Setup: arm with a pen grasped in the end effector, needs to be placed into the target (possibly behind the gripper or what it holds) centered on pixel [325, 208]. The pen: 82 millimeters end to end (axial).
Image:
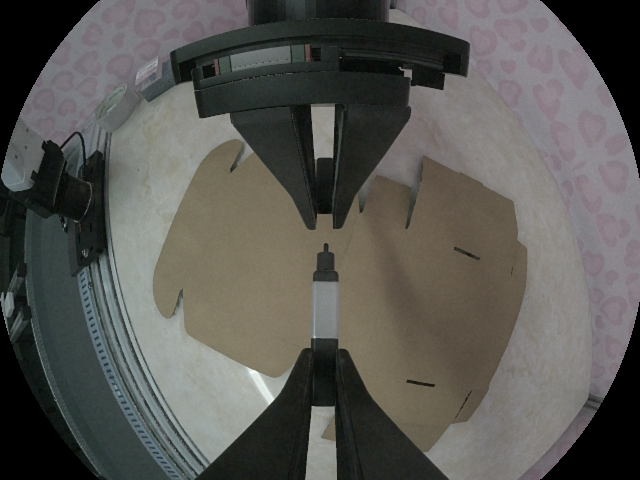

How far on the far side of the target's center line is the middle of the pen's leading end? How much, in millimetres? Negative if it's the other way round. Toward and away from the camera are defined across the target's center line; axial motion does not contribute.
-6.9

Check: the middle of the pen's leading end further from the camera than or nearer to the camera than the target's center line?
nearer

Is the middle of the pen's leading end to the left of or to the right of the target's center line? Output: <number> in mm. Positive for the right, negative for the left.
0.8
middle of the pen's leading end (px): (326,243)
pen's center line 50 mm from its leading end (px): (324,339)
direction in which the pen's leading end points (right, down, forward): [0.02, -0.90, 0.44]
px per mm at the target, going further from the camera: 0.9

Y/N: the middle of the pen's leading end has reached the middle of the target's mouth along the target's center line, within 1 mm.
no
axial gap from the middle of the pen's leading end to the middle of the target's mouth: 27.6 mm
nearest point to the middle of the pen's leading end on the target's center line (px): (324,248)
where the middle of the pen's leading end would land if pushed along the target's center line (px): (326,201)
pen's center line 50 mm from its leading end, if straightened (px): (324,339)
